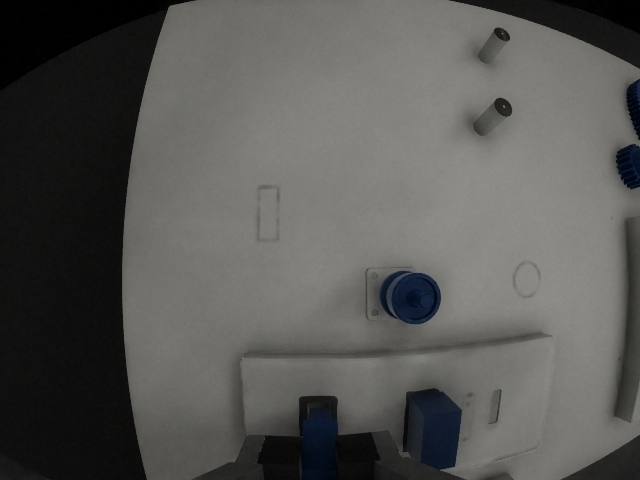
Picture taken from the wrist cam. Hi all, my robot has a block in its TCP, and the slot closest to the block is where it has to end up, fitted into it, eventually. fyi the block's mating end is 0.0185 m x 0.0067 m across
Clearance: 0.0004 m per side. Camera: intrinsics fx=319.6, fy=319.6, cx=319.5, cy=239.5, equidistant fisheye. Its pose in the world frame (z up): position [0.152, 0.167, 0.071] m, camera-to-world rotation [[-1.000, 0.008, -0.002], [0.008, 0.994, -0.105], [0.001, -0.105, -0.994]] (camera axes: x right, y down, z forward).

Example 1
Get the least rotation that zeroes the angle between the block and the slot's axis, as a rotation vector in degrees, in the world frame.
[5, 0, 0]
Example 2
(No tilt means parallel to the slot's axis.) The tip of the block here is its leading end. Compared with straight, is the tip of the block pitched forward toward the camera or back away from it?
The tip is pitched forward toward the camera.
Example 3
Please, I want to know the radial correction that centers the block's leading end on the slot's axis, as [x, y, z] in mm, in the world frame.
[0.4, 0.4, 0.0]
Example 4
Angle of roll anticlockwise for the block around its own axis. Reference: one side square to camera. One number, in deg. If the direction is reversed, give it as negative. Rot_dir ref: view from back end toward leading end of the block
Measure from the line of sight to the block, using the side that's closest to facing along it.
-1
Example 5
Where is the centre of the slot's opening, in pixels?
[318, 428]
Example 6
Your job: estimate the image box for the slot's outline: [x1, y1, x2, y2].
[306, 402, 329, 452]
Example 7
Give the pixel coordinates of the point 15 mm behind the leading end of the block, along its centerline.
[319, 458]
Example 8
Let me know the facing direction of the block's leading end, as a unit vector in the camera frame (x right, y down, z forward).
[0.00, 0.02, 1.00]
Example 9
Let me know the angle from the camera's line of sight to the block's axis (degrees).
33°
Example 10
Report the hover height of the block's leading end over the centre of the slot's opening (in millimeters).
3.1 mm
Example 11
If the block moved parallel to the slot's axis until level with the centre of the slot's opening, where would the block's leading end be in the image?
[319, 427]
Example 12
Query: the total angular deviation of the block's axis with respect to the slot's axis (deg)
5°
